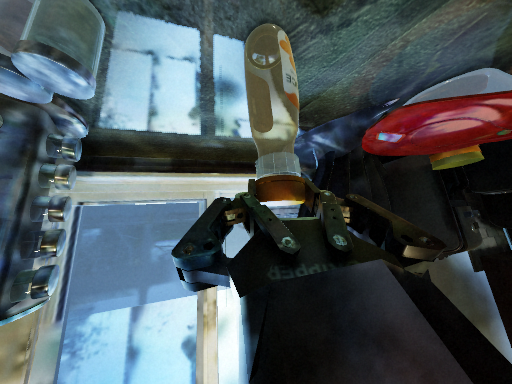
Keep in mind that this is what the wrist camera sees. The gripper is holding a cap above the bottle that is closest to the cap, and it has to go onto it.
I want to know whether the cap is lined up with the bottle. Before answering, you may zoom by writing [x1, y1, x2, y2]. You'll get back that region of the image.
[230, 130, 330, 230]
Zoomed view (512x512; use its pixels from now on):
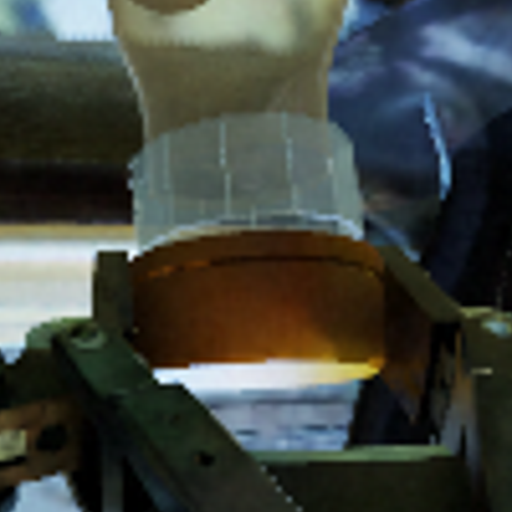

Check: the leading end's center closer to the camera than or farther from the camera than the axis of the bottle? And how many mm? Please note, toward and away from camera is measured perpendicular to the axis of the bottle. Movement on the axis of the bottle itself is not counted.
Can't tell exactly from this view: somewhere between 6.0 mm closer and 11.0 mm farther. I'd look again from closer, or from another side.

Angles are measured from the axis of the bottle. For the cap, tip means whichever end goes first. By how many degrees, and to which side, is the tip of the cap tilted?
3° to the right

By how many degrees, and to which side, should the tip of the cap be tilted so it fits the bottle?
3° to the left

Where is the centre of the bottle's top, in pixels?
(246,250)

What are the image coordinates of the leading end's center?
(247,267)

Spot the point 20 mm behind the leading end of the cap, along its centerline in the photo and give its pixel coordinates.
(252,360)

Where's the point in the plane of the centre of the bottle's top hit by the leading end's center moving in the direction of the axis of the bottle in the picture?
(246,250)
